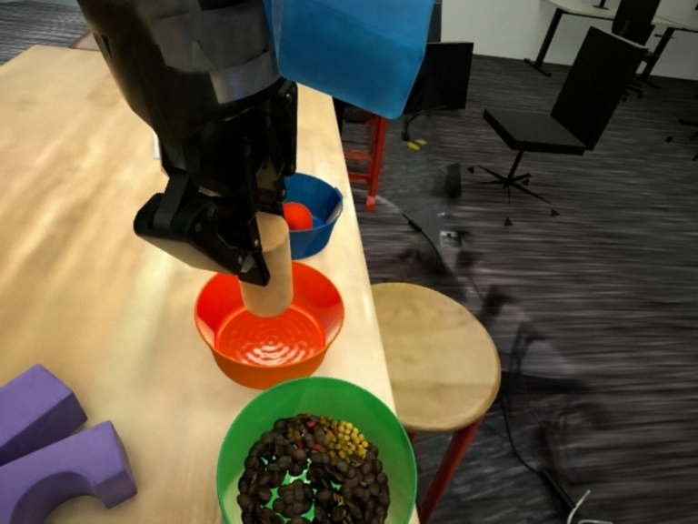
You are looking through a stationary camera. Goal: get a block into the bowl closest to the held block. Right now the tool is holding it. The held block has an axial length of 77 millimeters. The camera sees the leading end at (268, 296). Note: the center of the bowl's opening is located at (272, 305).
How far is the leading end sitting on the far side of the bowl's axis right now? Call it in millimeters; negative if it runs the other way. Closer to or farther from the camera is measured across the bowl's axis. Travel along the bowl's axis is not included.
-8.0

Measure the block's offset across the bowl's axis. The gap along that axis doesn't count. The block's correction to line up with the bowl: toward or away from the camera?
Away

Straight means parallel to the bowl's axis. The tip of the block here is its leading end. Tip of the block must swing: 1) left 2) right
1

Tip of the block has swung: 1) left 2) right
2

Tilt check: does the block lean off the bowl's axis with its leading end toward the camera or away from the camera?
Away
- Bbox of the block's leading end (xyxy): [243, 276, 293, 318]
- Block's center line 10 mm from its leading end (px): (267, 289)
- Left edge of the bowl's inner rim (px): (197, 305)
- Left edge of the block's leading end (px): (243, 297)
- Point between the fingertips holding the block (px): (265, 261)
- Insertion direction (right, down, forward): [-0.14, 0.75, 0.65]
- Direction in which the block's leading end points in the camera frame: [-0.06, 0.60, 0.79]
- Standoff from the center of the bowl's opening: 18.7 mm
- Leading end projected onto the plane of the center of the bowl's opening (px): (268, 312)
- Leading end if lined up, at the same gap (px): (272, 289)
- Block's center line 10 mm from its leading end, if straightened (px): (268, 287)
